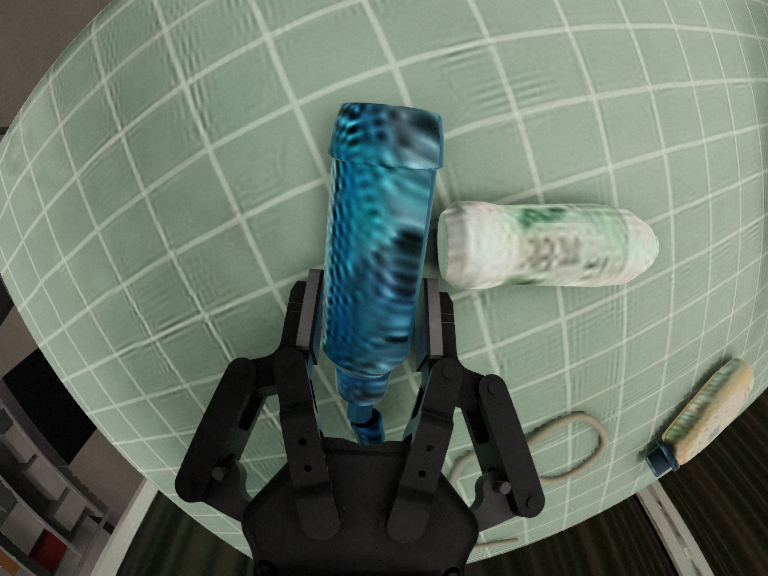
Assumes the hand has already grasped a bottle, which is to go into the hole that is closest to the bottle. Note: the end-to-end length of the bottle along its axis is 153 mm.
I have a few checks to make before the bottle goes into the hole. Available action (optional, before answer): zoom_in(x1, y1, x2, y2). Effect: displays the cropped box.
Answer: zoom_in(300, 350, 420, 470)
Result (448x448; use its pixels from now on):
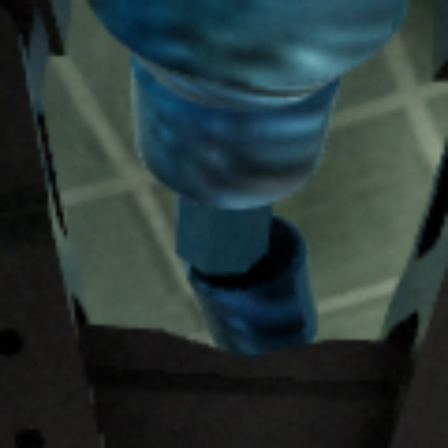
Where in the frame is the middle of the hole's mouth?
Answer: (243, 250)
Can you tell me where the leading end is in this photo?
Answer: (219, 239)
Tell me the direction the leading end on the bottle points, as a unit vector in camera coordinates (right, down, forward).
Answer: [-0.11, 0.88, 0.47]
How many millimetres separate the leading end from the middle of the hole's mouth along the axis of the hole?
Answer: 3.1 mm
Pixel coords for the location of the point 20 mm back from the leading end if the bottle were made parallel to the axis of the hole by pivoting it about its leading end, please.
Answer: (191, 139)
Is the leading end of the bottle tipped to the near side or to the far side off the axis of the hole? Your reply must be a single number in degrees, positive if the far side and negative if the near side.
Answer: +9
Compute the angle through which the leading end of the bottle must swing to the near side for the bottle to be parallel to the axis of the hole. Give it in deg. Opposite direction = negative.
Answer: +9
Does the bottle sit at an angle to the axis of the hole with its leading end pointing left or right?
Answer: Left
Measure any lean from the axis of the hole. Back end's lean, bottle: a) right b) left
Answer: a
